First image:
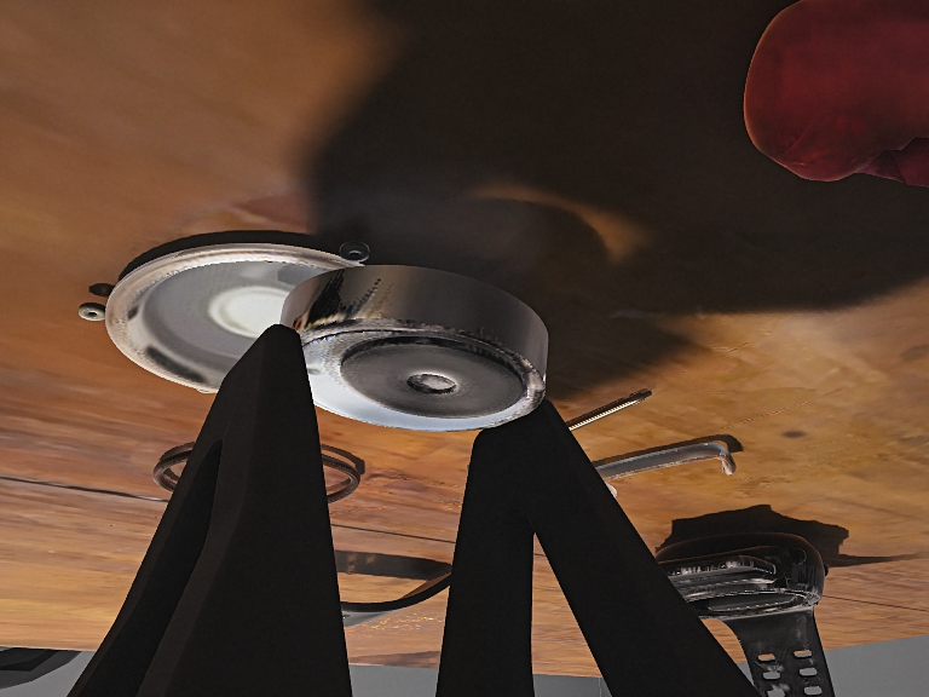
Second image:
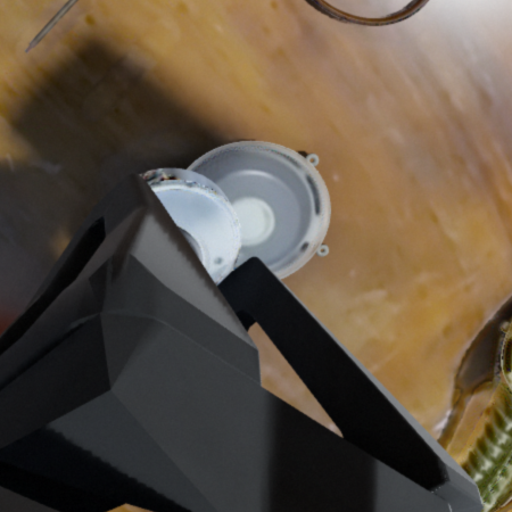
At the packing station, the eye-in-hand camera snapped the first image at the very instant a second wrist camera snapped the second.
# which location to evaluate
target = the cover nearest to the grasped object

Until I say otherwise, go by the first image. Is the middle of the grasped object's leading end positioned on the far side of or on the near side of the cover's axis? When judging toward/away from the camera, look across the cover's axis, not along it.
Near side

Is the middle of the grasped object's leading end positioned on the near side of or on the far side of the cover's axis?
Near side

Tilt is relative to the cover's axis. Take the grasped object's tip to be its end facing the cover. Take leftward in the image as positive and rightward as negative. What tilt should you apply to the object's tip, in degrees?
8°

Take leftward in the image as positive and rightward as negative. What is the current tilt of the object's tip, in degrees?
-8°

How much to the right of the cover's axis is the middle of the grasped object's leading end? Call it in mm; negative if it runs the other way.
20

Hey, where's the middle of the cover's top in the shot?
[264, 322]

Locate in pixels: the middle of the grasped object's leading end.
[415, 332]

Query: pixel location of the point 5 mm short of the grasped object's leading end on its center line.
[410, 367]

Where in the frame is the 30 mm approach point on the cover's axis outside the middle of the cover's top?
[254, 540]

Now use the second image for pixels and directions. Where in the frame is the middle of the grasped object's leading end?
[166, 233]

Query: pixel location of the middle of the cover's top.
[247, 224]

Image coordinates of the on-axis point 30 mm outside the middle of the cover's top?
[266, 285]

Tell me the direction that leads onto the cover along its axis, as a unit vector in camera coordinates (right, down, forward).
[-0.03, -0.48, 0.87]

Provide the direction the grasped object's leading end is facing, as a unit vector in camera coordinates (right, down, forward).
[-0.16, -0.51, 0.84]

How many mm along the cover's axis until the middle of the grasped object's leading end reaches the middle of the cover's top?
4 mm

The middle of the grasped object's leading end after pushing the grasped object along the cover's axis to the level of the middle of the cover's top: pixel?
[165, 226]

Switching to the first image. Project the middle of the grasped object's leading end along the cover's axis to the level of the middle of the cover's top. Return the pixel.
[414, 305]

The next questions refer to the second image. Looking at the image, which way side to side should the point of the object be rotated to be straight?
Right

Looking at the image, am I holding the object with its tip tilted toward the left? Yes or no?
Yes
